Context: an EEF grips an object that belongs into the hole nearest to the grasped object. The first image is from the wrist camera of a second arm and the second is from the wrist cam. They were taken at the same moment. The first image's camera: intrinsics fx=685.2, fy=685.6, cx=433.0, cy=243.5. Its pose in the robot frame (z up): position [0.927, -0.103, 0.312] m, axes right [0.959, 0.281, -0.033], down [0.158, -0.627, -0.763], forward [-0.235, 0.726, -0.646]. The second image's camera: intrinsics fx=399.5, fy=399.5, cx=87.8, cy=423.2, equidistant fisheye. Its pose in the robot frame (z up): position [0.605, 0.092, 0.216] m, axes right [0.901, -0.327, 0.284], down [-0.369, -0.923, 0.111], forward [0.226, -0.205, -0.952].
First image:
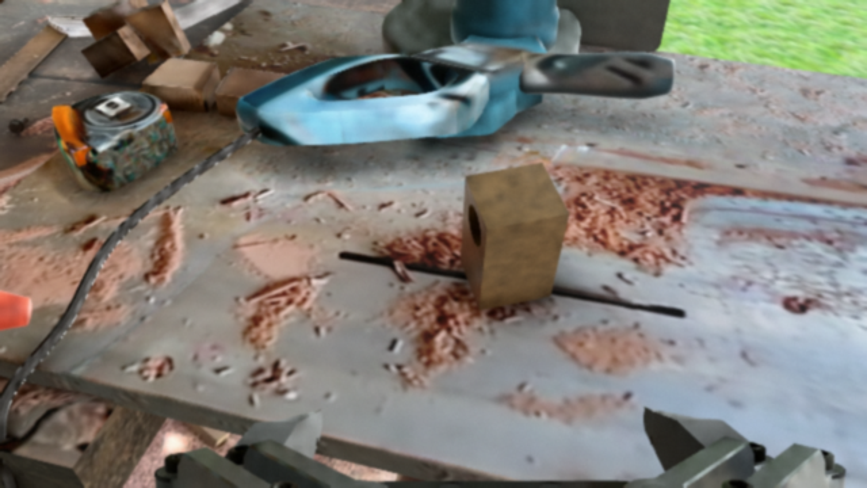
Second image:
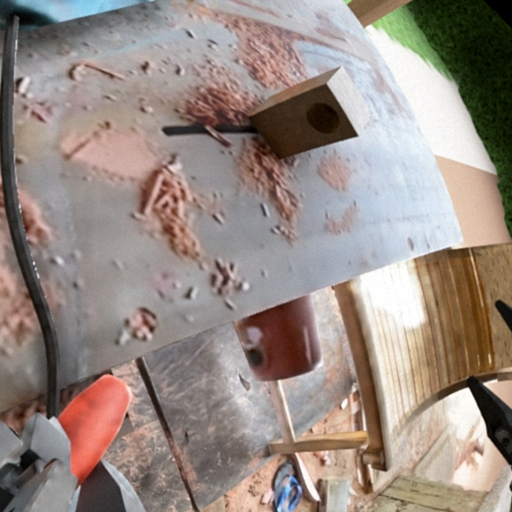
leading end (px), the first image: (27, 311)
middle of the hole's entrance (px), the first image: (474, 225)
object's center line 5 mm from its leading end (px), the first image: (16, 311)
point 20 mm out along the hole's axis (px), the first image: (440, 232)
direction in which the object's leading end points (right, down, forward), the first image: [0.96, 0.06, 0.27]
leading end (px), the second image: (116, 387)
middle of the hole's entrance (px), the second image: (322, 118)
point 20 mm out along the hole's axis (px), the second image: (314, 129)
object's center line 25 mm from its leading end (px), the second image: (80, 435)
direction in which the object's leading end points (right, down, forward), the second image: [0.57, -0.75, 0.35]
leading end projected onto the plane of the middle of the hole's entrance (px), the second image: (322, 118)
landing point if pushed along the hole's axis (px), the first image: (474, 226)

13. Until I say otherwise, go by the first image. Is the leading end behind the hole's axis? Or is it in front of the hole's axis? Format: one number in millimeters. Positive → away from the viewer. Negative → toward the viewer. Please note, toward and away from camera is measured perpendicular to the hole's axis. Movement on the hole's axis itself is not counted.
0.3

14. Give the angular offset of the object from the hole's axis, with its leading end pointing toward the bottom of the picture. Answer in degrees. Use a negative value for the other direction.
14

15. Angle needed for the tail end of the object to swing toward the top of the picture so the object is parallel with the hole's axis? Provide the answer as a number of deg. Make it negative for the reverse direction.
-14

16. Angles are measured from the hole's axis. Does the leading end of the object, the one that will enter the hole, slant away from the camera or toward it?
away

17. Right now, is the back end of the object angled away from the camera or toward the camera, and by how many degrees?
Toward the camera, 6 degrees

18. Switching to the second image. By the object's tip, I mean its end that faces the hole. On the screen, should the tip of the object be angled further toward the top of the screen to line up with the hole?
Yes

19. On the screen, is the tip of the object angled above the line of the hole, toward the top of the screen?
No
